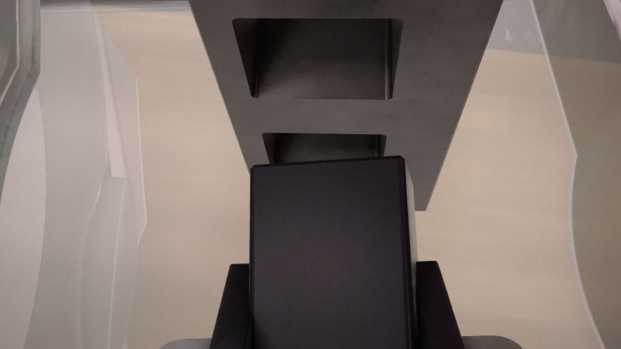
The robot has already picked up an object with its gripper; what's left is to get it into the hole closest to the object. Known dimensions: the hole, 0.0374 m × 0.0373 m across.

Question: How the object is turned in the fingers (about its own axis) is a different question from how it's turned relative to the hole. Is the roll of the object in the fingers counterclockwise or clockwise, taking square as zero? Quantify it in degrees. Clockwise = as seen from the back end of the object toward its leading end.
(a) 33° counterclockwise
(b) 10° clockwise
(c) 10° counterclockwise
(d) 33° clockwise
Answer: c

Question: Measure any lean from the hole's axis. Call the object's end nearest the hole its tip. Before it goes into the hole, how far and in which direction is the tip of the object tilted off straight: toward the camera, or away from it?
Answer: 10° toward the camera

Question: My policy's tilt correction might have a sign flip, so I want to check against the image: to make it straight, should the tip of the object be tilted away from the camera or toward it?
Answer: The tip should be tilted away from the camera.

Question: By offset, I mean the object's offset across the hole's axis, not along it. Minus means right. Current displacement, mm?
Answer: -5.2 mm

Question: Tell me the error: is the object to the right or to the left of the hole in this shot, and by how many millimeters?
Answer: To the right, 5.2 millimeters

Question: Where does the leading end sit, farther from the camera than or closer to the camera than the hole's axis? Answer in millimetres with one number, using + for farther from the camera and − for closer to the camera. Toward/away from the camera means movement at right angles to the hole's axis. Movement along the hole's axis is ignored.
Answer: 7.7

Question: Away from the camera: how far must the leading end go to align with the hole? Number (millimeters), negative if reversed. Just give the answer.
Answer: -7.7

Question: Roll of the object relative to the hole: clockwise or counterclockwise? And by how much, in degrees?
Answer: Counterclockwise, 9°

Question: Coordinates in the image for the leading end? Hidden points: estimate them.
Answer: (337, 174)

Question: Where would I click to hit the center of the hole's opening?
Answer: (319, 63)

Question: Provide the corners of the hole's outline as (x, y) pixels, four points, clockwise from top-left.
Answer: (230, 18), (403, 18), (392, 99), (252, 98)

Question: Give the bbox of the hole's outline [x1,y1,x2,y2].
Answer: [230, 18, 403, 99]

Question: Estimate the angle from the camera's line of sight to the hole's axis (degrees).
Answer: 60°

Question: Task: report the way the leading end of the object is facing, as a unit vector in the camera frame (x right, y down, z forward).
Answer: [-0.02, -0.98, 0.21]

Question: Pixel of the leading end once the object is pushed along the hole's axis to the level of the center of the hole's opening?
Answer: (339, 79)

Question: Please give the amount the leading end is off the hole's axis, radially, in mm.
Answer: 9.3 mm
